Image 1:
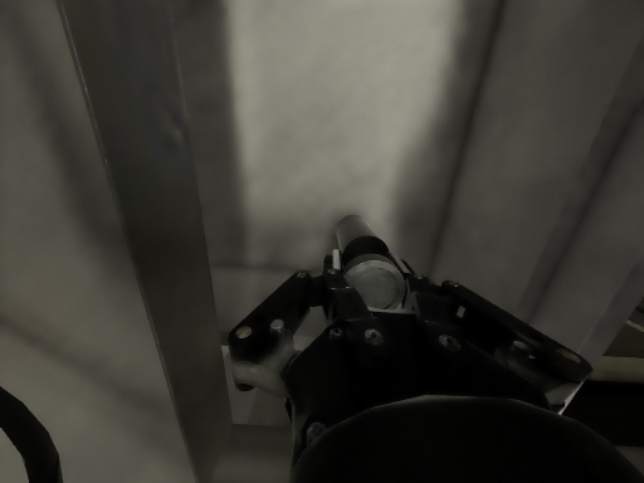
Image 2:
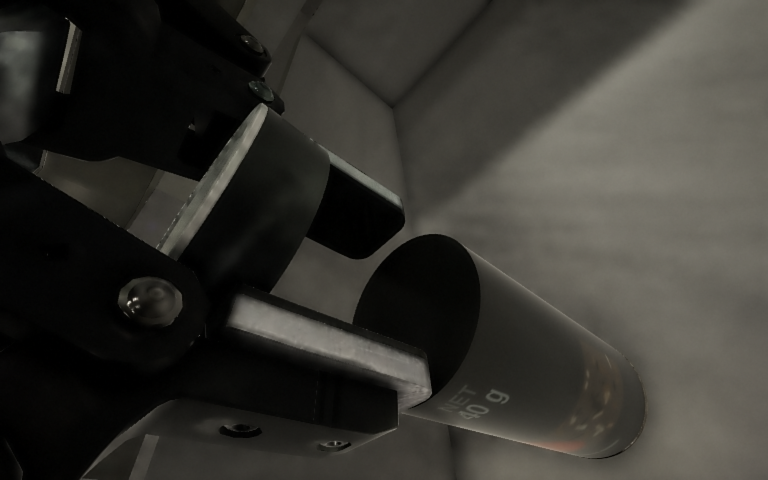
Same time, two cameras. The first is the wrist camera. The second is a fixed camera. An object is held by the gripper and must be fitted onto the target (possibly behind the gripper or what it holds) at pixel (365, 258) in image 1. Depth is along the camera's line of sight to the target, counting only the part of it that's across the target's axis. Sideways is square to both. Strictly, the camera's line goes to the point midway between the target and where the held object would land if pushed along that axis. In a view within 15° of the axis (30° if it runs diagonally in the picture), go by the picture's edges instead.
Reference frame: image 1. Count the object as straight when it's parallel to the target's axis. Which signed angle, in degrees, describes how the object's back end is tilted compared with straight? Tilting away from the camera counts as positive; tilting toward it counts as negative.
-3.3°
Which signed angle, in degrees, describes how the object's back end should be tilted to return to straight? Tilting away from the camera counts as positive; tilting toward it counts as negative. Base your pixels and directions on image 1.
+3.3°
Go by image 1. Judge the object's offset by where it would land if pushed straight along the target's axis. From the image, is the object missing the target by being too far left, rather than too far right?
Yes
